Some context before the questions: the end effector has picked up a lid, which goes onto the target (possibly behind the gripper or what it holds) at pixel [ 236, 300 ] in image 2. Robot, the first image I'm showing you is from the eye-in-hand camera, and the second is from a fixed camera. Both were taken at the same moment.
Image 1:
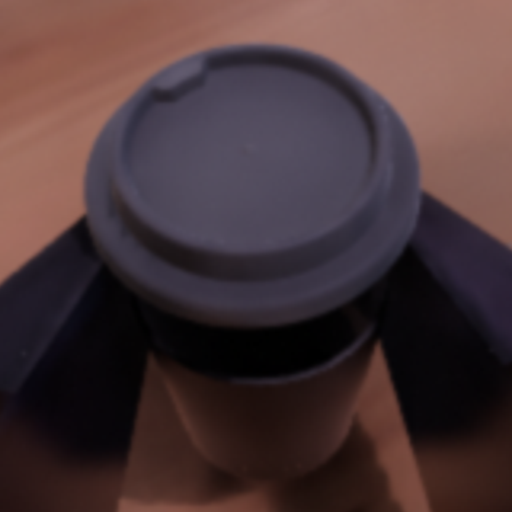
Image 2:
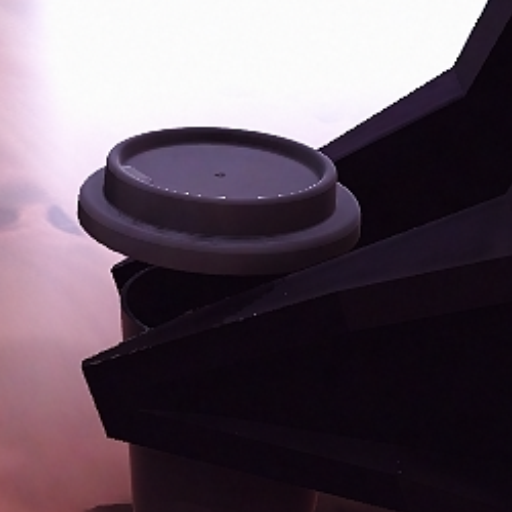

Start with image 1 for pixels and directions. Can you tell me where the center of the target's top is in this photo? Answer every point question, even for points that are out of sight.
(260, 268)
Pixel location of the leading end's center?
(252, 185)
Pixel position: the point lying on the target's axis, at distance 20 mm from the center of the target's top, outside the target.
(252, 156)
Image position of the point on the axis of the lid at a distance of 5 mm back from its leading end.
(250, 156)
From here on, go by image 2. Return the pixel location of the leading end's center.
(217, 218)
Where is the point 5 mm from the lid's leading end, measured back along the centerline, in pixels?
(219, 182)
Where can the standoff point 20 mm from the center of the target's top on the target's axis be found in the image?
(244, 158)
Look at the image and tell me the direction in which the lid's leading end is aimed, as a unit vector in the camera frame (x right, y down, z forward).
[-0.03, 0.95, 0.32]
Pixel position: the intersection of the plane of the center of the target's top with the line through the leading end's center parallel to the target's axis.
(212, 299)
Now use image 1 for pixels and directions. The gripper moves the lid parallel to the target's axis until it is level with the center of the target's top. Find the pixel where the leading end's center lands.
(256, 247)
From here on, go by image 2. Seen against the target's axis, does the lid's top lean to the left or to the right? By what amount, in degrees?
1° right
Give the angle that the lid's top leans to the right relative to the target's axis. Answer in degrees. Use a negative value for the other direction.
1
